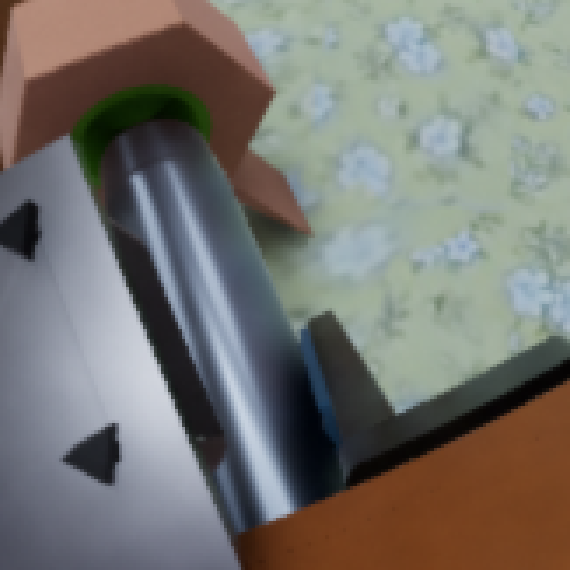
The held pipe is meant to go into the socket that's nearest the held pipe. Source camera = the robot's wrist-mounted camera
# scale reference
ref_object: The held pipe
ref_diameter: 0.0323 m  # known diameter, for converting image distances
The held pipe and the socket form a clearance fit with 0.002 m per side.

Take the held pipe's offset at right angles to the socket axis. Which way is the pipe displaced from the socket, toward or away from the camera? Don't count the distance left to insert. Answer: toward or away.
toward
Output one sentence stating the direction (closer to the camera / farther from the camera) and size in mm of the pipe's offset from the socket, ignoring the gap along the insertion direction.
The pipe is 6.4 mm closer to the camera.
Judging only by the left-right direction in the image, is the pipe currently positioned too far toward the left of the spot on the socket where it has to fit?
No
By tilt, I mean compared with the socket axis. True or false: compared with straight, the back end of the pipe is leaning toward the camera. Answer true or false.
true
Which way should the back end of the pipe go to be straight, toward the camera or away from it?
Away from the camera, by 2°.
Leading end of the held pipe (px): (152, 158)
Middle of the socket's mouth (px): (140, 141)
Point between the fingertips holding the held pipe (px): (243, 409)
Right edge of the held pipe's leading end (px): (203, 140)
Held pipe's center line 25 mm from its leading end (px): (177, 227)
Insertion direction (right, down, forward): [-0.26, -0.80, 0.53]
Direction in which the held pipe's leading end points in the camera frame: [-0.27, -0.78, 0.56]
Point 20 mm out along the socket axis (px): (158, 192)
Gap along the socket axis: 13.1 mm
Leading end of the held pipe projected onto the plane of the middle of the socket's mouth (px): (141, 125)
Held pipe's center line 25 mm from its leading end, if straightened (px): (177, 230)
